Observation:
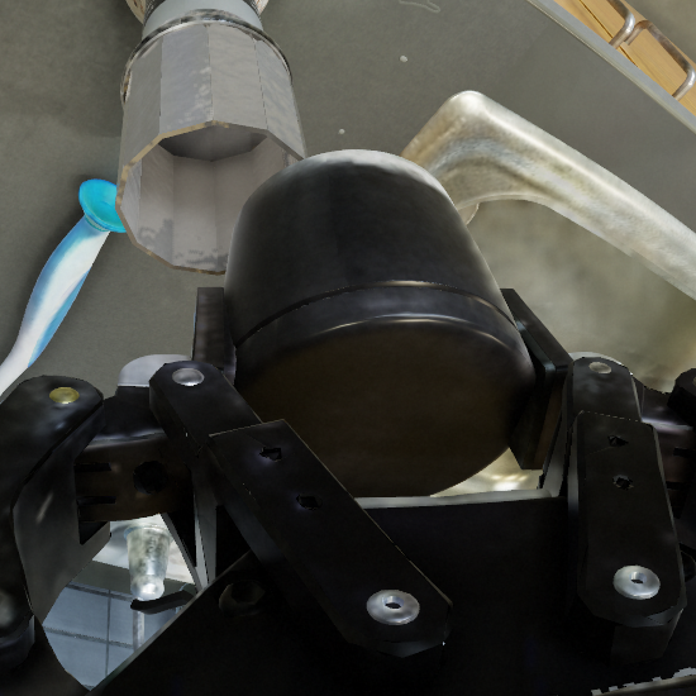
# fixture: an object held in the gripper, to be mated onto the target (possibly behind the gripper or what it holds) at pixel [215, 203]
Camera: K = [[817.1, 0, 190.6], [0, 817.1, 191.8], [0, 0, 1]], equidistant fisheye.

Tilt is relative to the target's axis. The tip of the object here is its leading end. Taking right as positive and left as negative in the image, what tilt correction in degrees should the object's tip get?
-3°
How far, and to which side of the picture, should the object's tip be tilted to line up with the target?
3° to the left
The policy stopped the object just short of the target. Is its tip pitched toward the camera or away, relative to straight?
Its tip is pitched away from the camera.
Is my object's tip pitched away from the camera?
Yes.
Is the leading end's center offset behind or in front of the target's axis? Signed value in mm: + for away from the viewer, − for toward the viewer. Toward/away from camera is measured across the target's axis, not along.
-2.8
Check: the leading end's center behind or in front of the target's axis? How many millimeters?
in front, 2.8 mm
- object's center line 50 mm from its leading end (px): (372, 425)
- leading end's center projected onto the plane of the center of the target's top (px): (330, 177)
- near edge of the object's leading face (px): (337, 147)
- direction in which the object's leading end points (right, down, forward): [0.03, -0.62, 0.79]
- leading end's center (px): (344, 240)
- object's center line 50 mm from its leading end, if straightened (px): (385, 428)
